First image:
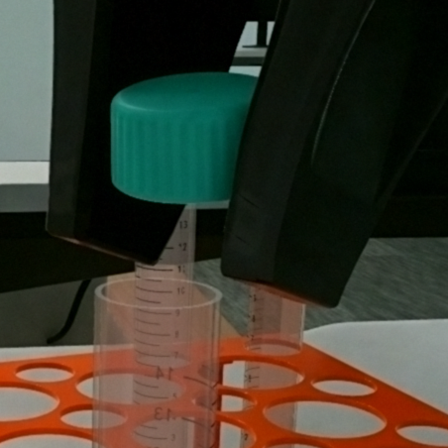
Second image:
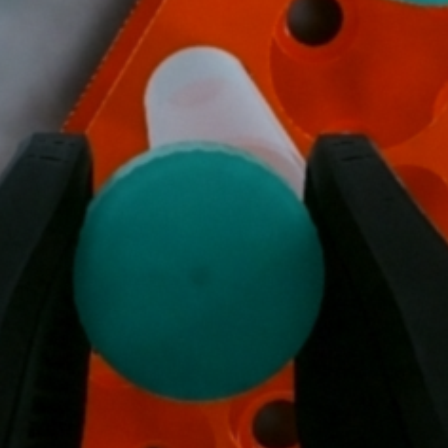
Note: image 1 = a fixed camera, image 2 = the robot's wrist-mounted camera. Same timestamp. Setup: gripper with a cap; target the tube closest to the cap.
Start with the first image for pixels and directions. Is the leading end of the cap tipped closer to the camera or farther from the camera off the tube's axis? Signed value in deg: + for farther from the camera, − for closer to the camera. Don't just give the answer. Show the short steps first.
If it were straight, the cap would be seen about 82° from end-on
It's seen about 71° from end-on
Its tail end leans 82 - 71 = 11° closer to the camera, so its leading end points farther from the camera
So: 11
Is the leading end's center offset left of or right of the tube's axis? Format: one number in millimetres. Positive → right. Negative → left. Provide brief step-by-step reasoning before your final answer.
Leading end at [196, 174], tube at [158, 292]
Gap along the axis ≈ 16.3 mm
Pushed straight on, it lands at [191, 301]
Its miss has a component of 33.7 px right
Scale that way ≈ 7.72 px/mm
Offset = 33.7 / 7.72 = 4.4 mm
So: 4.4
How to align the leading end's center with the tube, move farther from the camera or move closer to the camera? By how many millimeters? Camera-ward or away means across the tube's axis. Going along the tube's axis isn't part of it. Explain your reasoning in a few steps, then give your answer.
The first image: leading end at [196, 174], tube at [158, 292]
The second image: leading end at [196, 261], tube at [242, 217]
Let g be the gap along the axis, d the offset away from the first image's camera, and s the offset to the right in the first image
s ≈ 4.4 mm
In the first image it looks 14.9 mm out along the axis: 0.97 g + 0.25 d = 14.9
In the second image it looks 2.1 mm out along the axis: 0.29 g + 0.93 d + 0.21 s = 2.1
Solving: g = 16.3 mm, d = -3.8 mm
So: farther, 3.8 mm
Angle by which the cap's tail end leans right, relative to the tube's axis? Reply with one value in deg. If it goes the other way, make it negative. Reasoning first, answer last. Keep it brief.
Leading end at [196, 174]
10 mm back along its center line: [194, 96]
If it were straight, that would be at [200, 93]
The difference has a component of 6.3 px left
At about 8.32 px/mm, that's 6.3 / 8.32 = 0.8 mm
Its tail end leans asin(0.8 / 10) = 5° that way, so its leading end points right
So: -5
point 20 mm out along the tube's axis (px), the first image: [163, 141]
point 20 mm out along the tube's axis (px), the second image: [266, 282]
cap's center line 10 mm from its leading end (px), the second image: [199, 276]
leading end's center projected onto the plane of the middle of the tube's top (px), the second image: [185, 210]
